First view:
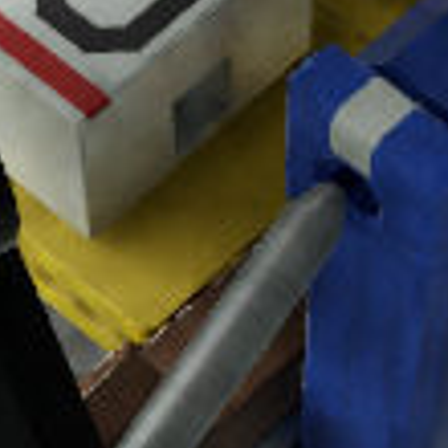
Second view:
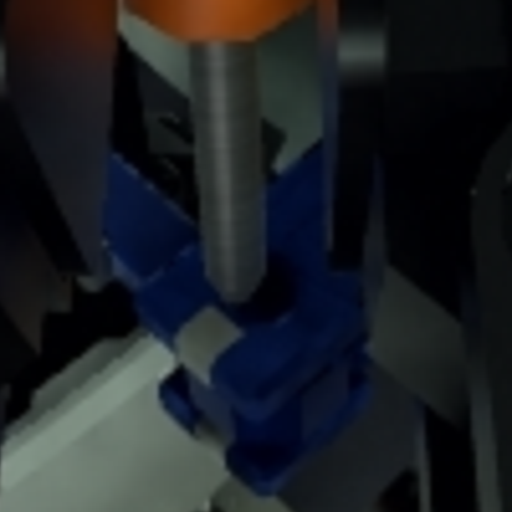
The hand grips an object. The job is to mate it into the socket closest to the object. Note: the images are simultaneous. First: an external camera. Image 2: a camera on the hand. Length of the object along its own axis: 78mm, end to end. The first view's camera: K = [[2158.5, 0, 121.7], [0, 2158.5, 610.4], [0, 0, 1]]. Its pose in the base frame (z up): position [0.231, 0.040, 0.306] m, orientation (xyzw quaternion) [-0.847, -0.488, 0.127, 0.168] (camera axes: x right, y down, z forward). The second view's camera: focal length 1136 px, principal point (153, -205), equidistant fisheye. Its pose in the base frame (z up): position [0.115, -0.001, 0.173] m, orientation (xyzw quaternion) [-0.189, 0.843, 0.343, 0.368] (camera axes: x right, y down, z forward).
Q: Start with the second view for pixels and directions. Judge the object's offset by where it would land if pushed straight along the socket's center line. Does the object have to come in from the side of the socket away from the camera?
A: No
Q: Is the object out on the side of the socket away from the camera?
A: No
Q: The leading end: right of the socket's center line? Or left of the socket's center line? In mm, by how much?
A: 2.6 mm left
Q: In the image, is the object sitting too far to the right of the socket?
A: No
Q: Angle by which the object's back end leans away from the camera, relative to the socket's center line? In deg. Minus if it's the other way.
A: 13.7
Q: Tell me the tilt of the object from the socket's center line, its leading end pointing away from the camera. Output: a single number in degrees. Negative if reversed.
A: -13.7
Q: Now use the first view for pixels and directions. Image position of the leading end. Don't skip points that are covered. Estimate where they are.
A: (335, 190)
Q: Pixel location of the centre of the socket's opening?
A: (347, 194)
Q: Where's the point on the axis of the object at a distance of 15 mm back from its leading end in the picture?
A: (246, 317)
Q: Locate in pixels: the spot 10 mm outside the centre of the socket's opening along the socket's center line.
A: (275, 259)
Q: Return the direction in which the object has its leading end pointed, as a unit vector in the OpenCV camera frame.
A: [0.56, -0.81, 0.14]
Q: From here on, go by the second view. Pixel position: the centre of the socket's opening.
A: (262, 288)
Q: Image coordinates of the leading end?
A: (237, 295)
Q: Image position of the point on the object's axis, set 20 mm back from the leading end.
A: (228, 142)
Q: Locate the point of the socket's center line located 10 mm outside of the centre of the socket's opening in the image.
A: (258, 236)
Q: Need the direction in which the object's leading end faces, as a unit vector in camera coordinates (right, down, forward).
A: [0.08, 0.93, 0.35]
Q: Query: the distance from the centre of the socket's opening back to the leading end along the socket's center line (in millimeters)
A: 2.1
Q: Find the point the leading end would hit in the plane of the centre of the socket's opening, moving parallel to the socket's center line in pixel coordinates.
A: (238, 305)
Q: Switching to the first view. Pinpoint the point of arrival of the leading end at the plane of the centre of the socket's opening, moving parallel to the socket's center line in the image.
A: (351, 176)
